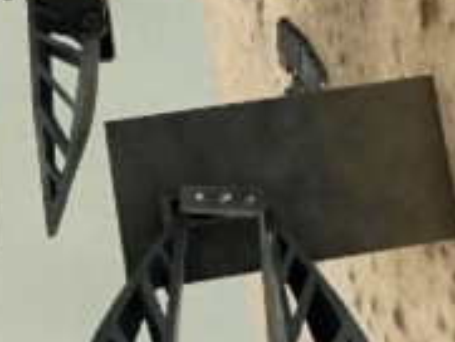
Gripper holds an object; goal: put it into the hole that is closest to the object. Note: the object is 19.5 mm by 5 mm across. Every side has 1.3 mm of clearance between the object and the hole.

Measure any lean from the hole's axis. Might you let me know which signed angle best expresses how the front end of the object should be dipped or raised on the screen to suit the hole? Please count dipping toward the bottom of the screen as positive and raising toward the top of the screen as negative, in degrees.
-5.0°

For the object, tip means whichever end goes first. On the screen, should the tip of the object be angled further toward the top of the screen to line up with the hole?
Yes

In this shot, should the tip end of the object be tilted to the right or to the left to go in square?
It should be tilted to the left.

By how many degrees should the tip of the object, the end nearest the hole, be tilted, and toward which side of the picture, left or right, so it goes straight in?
3.6° to the left

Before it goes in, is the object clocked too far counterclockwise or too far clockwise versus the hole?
clockwise

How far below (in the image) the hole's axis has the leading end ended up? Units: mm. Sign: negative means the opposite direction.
-1
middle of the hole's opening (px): (210, 206)
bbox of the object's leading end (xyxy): [183, 194, 256, 216]
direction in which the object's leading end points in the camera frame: [-0.01, 0.17, 0.99]
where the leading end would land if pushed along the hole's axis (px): (216, 204)
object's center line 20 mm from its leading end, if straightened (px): (228, 207)
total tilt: 6.2°
